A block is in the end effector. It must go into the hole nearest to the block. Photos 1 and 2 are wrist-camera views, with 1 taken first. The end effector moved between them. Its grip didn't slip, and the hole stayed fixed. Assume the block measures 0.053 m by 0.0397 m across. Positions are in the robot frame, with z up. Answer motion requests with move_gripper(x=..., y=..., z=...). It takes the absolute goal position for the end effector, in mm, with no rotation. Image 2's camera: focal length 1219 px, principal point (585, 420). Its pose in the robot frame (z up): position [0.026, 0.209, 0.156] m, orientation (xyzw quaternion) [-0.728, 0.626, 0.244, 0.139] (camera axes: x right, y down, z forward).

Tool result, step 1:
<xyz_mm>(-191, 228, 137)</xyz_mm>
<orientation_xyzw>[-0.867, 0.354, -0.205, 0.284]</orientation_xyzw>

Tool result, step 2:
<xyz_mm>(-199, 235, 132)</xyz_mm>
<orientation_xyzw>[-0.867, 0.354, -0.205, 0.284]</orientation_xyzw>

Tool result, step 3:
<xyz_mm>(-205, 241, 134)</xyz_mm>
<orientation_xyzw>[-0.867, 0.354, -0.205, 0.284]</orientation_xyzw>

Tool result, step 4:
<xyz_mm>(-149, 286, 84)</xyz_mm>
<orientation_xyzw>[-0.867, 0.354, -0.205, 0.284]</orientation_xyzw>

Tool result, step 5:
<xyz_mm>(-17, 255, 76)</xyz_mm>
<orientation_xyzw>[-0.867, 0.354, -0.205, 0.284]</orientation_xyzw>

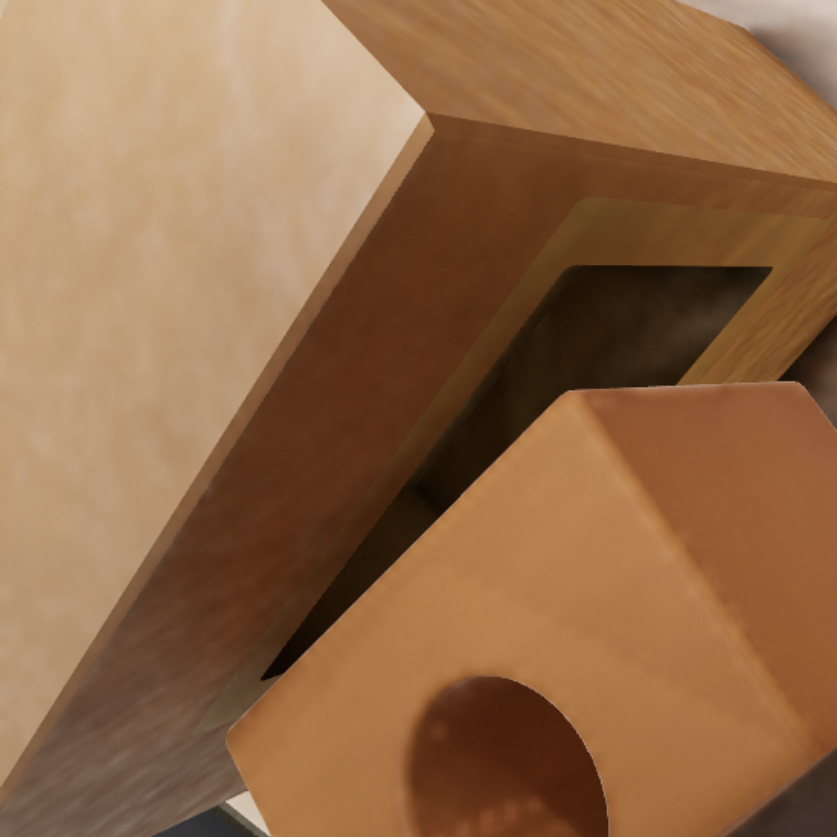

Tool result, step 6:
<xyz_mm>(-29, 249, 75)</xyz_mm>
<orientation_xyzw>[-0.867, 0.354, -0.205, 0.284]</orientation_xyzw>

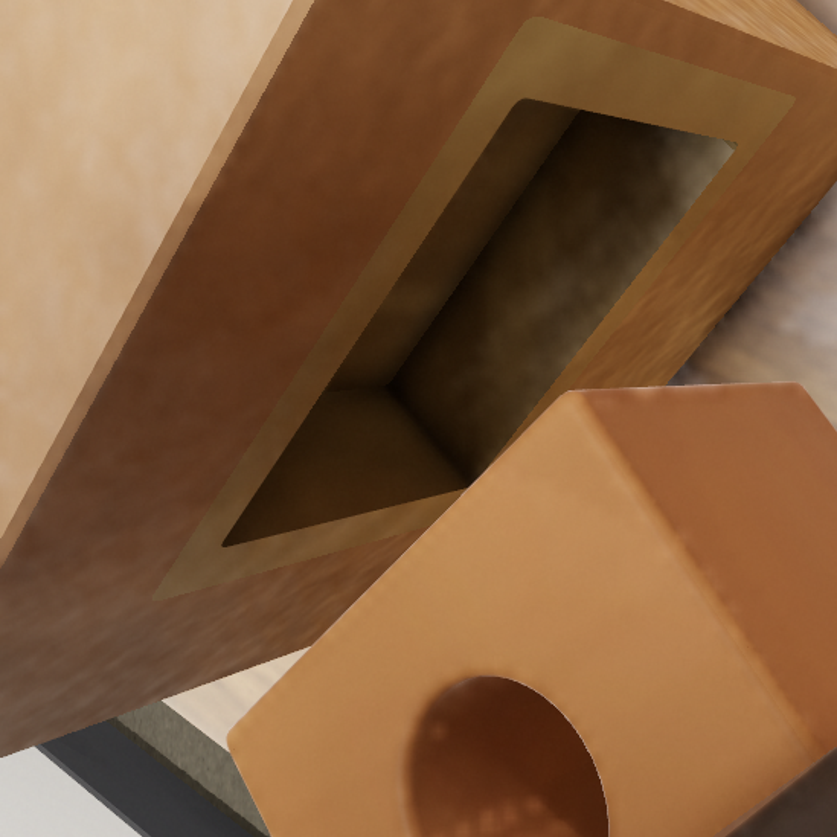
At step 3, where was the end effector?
(-205, 241, 134)

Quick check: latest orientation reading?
[-0.867, 0.354, -0.205, 0.284]

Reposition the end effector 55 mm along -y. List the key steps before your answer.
Now at (-29, 249, 75)
Move by (0, -55, 0)
x: -29 + 0 = -29
y: 249 - 55 = 194
z: 75 + 0 = 75
Answer: move_gripper(x=-29, y=194, z=75)
